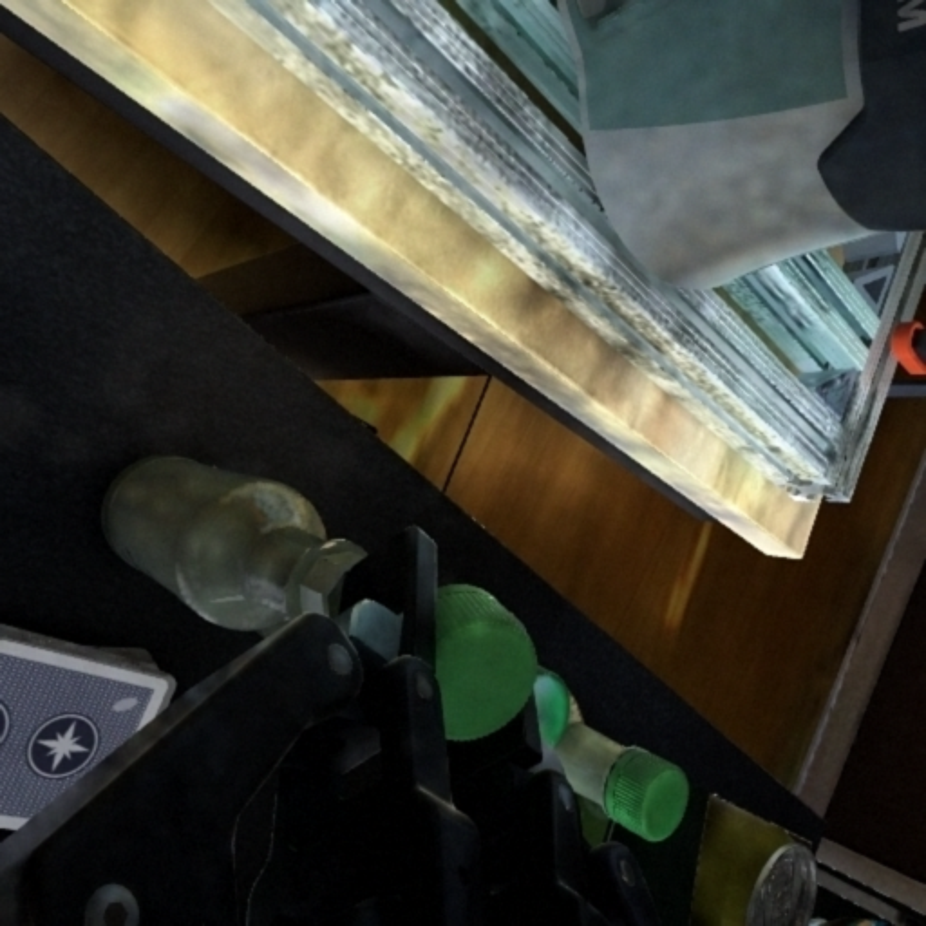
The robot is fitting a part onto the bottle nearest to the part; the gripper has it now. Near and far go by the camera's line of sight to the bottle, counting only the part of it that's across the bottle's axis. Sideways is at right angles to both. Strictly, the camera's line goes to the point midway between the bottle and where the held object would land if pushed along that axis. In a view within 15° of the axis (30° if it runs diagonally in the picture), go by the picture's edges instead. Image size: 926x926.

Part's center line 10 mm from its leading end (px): (466,667)

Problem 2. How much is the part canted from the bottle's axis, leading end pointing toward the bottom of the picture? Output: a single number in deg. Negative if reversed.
-16

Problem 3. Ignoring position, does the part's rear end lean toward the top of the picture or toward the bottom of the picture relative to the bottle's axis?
Down
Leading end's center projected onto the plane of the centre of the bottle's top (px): (359,602)
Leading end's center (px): (448,642)

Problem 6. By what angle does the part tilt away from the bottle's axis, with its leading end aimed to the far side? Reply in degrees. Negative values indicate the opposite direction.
8

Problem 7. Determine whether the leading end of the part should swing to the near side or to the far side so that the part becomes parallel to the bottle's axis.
Near side
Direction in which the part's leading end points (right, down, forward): [-0.37, -0.28, 0.89]
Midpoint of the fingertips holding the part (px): (440,596)
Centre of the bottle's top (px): (359,602)
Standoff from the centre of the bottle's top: 3.68 cm
